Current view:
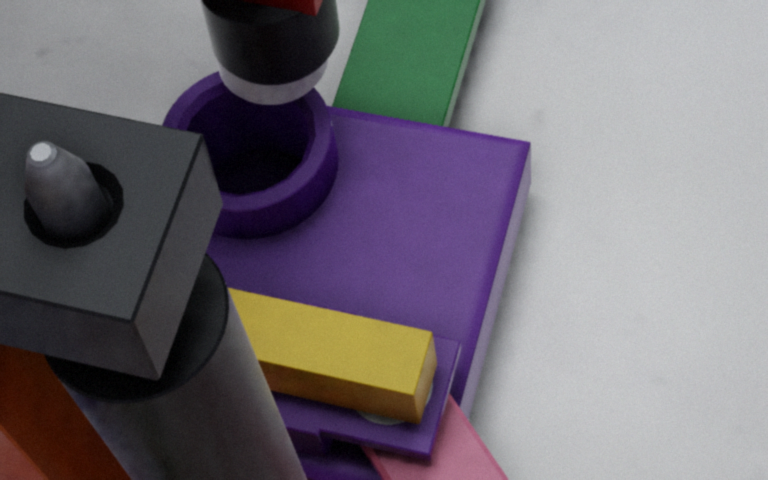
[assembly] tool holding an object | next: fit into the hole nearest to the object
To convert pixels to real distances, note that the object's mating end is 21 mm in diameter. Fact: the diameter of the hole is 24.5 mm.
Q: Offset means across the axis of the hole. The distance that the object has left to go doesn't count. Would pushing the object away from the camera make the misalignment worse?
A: Yes
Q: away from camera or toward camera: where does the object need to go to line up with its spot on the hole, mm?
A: toward camera, 7.2 mm
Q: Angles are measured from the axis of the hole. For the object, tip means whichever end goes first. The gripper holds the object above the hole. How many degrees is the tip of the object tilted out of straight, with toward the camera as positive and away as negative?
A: +3°
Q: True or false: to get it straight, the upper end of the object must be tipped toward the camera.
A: True
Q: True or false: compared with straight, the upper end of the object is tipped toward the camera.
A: False
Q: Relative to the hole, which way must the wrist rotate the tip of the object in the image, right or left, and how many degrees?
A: Right, 3 degrees
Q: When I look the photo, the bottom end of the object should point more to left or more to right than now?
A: right
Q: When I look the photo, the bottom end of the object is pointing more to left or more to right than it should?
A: left
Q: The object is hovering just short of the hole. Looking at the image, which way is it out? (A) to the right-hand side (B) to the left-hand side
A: A
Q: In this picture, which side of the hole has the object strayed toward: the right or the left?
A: It has strayed toward the right.
